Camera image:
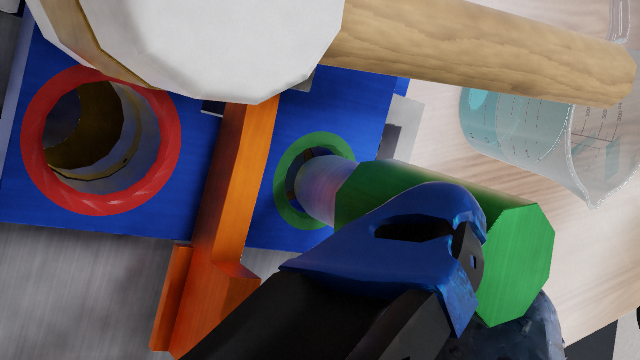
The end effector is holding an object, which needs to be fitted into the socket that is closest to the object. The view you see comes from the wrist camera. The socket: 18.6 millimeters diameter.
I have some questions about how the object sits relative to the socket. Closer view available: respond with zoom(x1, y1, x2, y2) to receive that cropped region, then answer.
zoom(270, 100, 420, 250)
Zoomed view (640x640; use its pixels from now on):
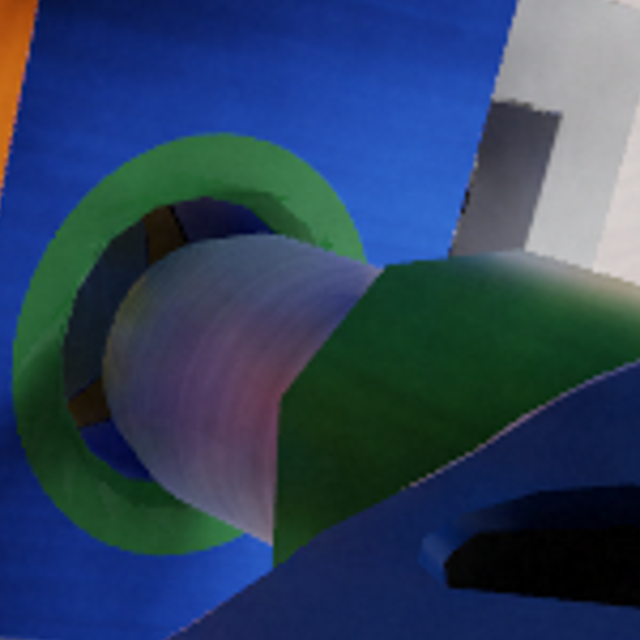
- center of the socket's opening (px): x=199, y=348
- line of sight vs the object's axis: 36°
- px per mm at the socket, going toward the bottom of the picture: 16.0
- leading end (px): x=201, y=354
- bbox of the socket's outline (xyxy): [66, 193, 327, 499]

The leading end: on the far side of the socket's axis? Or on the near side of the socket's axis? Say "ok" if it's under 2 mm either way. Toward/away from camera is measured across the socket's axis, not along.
ok
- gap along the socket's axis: 2.5 mm
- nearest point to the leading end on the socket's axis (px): x=222, y=357
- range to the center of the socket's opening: 16.0 cm
